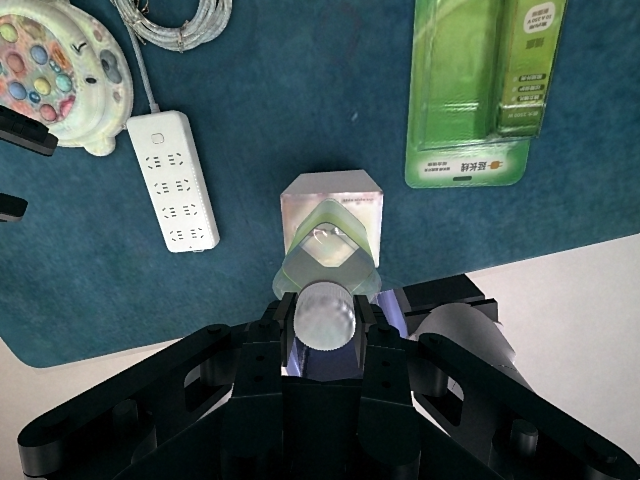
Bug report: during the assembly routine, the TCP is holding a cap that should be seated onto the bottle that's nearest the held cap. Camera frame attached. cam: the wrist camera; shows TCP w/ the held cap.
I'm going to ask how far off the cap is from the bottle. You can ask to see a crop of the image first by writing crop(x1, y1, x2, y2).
crop(260, 250, 380, 370)
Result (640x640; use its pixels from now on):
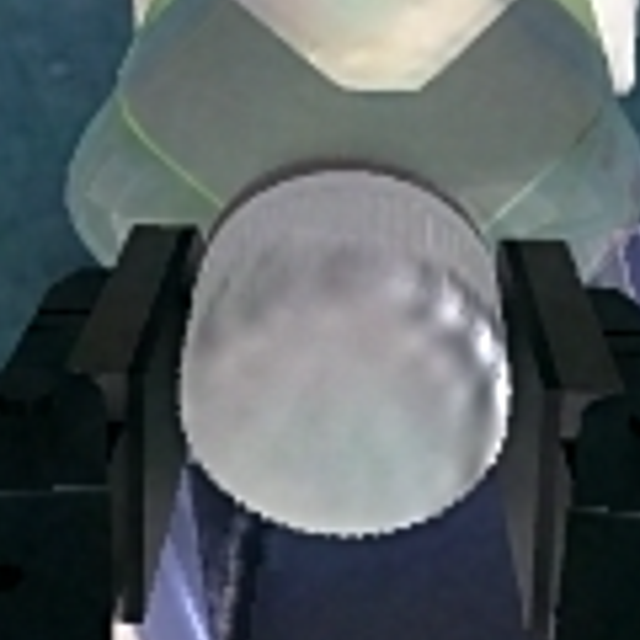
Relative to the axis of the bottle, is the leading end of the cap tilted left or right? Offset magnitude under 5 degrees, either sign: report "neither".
neither
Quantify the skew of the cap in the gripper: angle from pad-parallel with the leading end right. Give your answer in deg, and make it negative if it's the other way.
0.3
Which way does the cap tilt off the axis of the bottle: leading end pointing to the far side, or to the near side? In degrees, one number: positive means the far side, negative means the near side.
-1.6
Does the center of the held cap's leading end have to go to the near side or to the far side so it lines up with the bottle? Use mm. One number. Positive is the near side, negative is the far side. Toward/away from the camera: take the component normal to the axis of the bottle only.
0
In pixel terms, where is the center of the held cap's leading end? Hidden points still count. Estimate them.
(347, 302)
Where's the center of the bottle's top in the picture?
(344, 291)
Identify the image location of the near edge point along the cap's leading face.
(358, 170)
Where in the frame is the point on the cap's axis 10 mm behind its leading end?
(344, 361)
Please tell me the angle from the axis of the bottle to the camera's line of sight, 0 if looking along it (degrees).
32.9
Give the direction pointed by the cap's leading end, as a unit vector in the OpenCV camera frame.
[0.04, -0.36, 0.93]
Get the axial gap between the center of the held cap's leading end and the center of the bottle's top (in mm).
3
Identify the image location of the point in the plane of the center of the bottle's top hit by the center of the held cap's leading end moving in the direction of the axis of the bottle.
(348, 288)
